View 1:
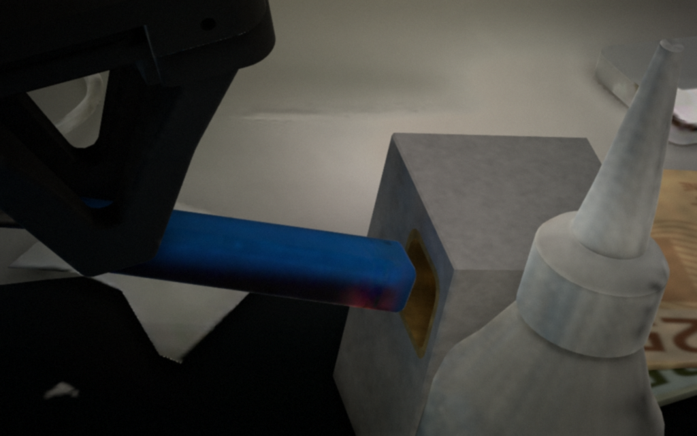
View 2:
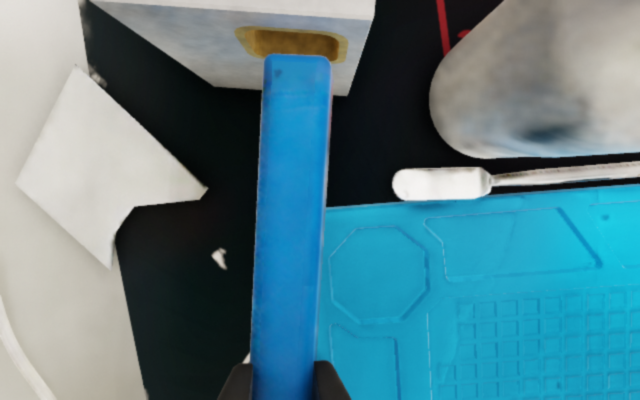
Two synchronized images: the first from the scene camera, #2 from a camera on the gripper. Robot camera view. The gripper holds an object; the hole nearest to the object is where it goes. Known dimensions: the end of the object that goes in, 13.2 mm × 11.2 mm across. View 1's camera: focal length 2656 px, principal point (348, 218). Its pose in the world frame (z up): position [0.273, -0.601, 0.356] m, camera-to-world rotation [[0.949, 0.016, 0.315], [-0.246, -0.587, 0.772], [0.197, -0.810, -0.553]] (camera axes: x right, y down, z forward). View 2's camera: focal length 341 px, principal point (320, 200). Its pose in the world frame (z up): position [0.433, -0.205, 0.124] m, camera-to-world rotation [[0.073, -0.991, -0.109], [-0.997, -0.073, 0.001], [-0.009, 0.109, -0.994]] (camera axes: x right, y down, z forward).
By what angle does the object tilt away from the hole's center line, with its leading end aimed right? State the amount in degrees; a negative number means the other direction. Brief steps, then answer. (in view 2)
Leading end at (299, 61)
50 mm back along its center line: (286, 316)
If it were straight, that would be at (284, 301)
The difference has a component of 2.1 px right
At about 4.93 px/mm, that's 2.1 / 4.93 = 0.4 mm
Its tail end leans asin(0.4 / 50) = 0° that way
Answer: 0

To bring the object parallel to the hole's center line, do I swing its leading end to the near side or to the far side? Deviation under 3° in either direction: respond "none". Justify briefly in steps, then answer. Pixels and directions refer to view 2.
Leading end at (299, 61)
50 mm back along its center line: (286, 316)
If it were straight, that would be at (284, 301)
The difference has a component of 17.4 px to the near side
At about 2.12 px/mm, that's 17.4 / 2.12 = 8.2 mm
Its tail end leans asin(8.2 / 50) = 9° that way, so its leading end points to the far side
Answer: near side

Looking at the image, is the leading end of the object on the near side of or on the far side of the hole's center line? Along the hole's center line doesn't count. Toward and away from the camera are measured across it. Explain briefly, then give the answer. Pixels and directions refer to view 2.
View 2: leading end at (299, 61), hole at (293, 47)
View 1: leading end at (405, 277), hole at (417, 291)
Let g be the gap along the axis, d the offset away from view 2's camera, and s the offset to the right in view 2
s ≈ 1.4 mm
In view 2 it looks 2.5 mm out along the axis: 0.95 g + 0.3 d = 2.5
In view 1 it looks -2.8 mm across the axis (down is positive): 0.73 d + 0.68 s = -2.8
Solving: g = 4.3 mm, d = -5.1 mm
Answer: near side

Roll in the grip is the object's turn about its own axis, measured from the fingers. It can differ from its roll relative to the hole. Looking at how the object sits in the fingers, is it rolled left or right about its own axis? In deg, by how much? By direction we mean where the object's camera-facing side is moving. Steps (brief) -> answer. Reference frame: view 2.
Across its leading end, its midline runs from (268, 61) to (331, 61)
Square in the fingers, that would run from (267, 58) to (331, 64)
So it's rolled about 13° left
Answer: left, 13°

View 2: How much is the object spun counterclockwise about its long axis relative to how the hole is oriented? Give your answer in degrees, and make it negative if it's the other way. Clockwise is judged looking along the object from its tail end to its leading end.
6

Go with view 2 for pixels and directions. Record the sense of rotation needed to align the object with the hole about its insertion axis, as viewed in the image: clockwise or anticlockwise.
clockwise

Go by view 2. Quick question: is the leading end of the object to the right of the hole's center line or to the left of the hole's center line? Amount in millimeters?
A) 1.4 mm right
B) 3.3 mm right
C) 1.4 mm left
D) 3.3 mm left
A

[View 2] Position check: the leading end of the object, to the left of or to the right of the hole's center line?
right
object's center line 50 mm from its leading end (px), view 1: (174, 245)
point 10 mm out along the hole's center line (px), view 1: (370, 291)
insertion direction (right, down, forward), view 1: [0.95, 0.02, 0.31]
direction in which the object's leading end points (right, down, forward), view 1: [0.90, 0.13, 0.42]
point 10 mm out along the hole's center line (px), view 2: (290, 95)
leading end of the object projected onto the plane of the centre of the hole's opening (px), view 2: (301, 39)
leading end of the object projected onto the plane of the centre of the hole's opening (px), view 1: (424, 277)

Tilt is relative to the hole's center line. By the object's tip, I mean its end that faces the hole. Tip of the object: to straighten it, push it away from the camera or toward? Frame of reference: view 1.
Toward

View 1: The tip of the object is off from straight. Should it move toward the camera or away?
toward
